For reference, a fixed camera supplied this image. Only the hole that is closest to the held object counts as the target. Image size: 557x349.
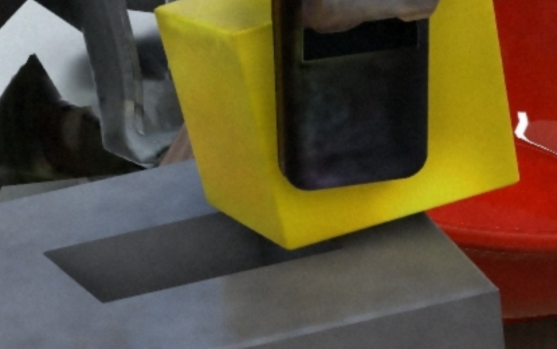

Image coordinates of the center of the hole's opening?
(183, 250)
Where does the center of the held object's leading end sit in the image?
(354, 193)
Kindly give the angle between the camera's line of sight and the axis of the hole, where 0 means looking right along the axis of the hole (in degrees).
67
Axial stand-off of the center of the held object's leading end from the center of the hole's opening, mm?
3 mm
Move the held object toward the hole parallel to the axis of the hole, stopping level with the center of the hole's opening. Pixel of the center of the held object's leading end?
(356, 210)
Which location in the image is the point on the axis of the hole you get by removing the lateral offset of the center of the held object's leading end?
(180, 233)
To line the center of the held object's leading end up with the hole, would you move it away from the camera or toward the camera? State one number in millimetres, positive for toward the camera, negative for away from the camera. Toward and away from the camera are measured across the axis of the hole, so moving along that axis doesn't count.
+4
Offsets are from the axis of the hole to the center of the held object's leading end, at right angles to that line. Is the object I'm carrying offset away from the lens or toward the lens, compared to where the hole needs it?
It's offset away from the lens.
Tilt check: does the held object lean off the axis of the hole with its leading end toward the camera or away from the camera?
Away
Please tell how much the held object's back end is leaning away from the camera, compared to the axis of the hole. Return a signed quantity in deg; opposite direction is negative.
-5
